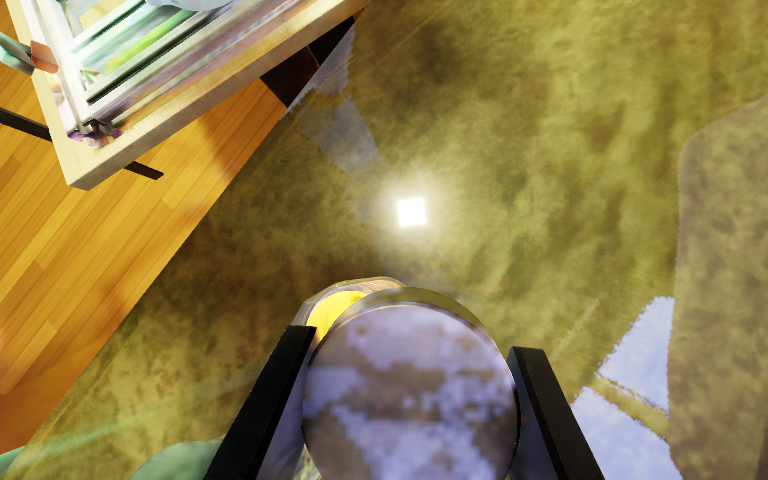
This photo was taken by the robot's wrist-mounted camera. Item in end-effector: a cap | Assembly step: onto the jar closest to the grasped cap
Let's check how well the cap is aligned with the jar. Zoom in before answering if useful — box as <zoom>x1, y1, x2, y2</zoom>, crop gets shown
<zoom>210, 50, 640, 480</zoom>
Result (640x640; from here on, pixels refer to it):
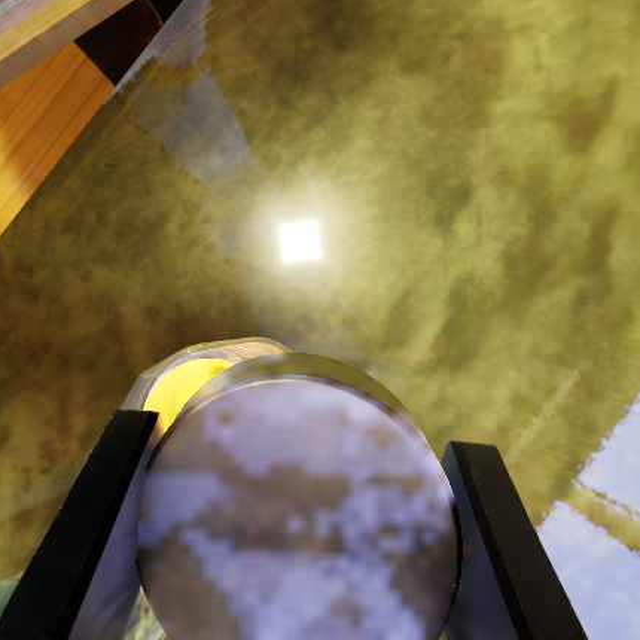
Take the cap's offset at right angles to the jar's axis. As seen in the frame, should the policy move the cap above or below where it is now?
Above
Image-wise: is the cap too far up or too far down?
Too far down
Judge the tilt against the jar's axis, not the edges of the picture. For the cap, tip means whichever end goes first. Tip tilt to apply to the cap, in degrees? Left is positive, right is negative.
-4°
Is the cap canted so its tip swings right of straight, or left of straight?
Left
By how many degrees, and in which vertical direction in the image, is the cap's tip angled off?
9° up
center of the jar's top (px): (196, 440)
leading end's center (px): (293, 497)
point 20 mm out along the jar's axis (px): (161, 458)
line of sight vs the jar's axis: 20°
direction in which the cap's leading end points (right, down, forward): [0.13, 0.00, 0.99]
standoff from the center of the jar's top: 27 mm
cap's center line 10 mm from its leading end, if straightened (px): (284, 517)
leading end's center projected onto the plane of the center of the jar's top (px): (309, 461)
